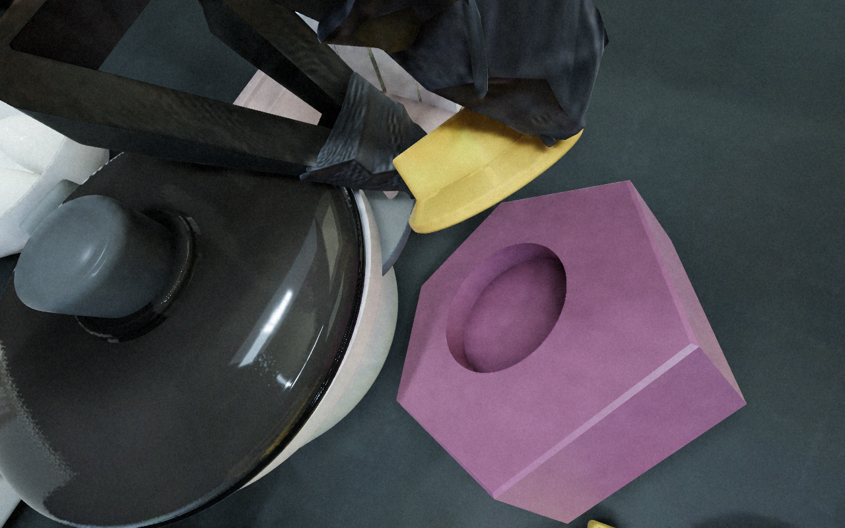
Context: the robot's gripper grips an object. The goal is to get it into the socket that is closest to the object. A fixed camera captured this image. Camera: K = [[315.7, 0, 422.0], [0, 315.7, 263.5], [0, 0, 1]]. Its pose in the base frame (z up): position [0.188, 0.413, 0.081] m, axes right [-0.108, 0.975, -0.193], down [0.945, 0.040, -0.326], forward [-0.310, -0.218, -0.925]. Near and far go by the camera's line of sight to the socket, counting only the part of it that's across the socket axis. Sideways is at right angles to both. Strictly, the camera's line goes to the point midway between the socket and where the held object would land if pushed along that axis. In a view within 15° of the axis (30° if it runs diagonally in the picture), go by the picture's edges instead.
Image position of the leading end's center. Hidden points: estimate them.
(489, 179)

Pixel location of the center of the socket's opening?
(497, 302)

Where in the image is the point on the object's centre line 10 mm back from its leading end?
(461, 131)

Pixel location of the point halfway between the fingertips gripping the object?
(491, 159)

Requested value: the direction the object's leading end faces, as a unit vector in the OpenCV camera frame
[0.56, 0.77, 0.30]

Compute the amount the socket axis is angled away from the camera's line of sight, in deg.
50 degrees

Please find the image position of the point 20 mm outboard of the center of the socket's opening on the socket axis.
(442, 259)

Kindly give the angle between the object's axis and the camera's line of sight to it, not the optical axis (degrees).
78 degrees

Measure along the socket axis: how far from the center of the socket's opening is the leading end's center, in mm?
28 mm

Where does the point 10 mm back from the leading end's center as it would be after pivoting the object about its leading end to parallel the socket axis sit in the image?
(453, 142)

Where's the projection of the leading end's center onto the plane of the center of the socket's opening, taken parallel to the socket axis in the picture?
(566, 258)

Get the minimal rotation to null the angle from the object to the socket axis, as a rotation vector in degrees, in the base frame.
[2, 13, 13]

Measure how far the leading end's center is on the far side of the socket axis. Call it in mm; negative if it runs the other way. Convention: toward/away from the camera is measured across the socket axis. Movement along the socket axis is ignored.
-6

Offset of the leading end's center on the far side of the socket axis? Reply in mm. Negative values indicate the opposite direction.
-6

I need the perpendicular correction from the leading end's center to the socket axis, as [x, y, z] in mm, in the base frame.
[9.0, -14.6, -9.3]

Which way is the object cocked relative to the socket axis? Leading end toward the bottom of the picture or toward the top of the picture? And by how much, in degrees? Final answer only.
Down, 15 degrees

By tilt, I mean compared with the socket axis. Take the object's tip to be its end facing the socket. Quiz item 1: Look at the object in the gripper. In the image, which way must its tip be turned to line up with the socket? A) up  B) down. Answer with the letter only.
A

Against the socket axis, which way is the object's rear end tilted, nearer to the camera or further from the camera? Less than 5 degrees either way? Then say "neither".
Further

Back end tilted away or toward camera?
away

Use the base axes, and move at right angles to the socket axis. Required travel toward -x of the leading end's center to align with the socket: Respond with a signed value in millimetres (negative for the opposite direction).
-9

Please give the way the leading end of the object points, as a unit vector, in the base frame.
[0.57, 0.51, -0.64]
